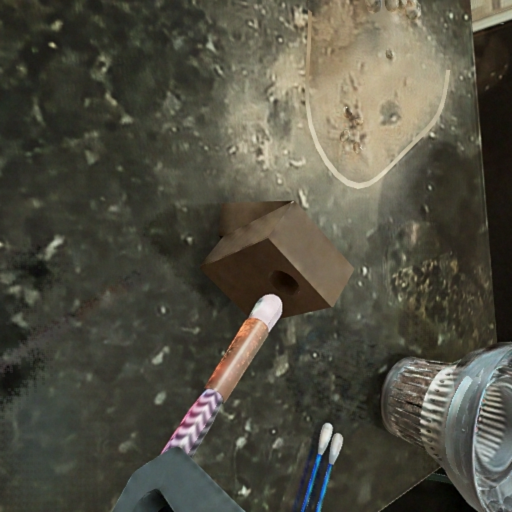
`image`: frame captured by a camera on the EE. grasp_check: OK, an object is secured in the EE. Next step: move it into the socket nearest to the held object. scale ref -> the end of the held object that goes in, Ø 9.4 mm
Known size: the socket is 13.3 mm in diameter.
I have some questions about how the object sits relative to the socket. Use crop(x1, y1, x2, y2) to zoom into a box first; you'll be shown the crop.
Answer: crop(180, 230, 330, 380)
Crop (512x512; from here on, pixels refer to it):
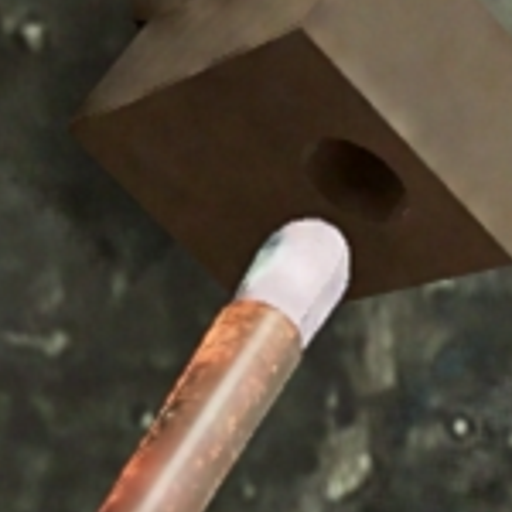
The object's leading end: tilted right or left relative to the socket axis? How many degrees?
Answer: 1° left
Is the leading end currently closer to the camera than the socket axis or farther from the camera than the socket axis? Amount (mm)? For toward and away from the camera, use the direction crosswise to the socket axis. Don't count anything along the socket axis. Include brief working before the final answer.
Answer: Leading end at (325, 233), socket at (354, 180)
Gap along the axis ≈ 10.3 mm
Pushed straight in, it lands at (369, 165)
Its miss has a component of 21.0 px closer to the camera
Scale that way ≈ 4.95 px/mm
Offset = 21.0 / 4.95 = 4.2 mm
Answer: 4.2 mm closer
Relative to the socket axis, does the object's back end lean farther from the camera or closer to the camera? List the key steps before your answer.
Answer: If it were straight, the object would be seen about 59° from end-on
It's seen about 48° from end-on
Its back end leans 59 - 48 = 11° closer to the camera, so its leading end points farther from the camera
Answer: closer
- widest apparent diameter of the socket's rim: 120 px
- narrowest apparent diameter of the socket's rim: 65 px
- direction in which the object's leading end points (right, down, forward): [0.42, -0.58, 0.70]
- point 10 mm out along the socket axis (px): (312, 245)
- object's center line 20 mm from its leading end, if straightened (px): (231, 376)
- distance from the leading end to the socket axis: 4.3 mm
